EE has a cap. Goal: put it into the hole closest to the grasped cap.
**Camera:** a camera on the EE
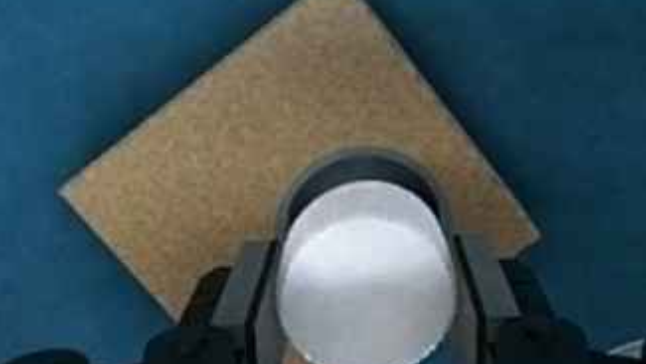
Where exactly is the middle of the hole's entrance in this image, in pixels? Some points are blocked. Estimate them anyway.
(363, 232)
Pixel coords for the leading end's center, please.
(364, 257)
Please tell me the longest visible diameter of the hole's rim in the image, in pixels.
160 px
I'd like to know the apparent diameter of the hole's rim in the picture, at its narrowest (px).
150 px
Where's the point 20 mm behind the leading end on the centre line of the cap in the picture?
(366, 299)
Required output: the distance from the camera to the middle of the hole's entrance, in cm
19.4 cm
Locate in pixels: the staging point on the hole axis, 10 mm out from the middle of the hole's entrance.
(363, 247)
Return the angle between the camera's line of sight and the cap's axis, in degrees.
21 degrees
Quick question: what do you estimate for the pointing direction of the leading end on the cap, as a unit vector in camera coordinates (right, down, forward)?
[-0.02, -0.24, 0.97]
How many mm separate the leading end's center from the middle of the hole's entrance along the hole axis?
28.7 mm
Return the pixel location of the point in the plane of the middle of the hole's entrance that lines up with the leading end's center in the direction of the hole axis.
(365, 211)
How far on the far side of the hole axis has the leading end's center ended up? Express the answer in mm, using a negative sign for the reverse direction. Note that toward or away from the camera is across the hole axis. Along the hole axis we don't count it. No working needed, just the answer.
-5.1
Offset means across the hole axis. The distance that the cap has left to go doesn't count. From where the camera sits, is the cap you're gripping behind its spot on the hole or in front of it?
In front
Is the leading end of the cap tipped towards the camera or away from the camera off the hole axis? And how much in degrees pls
0 degrees
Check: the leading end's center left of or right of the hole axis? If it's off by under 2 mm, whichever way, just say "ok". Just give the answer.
ok
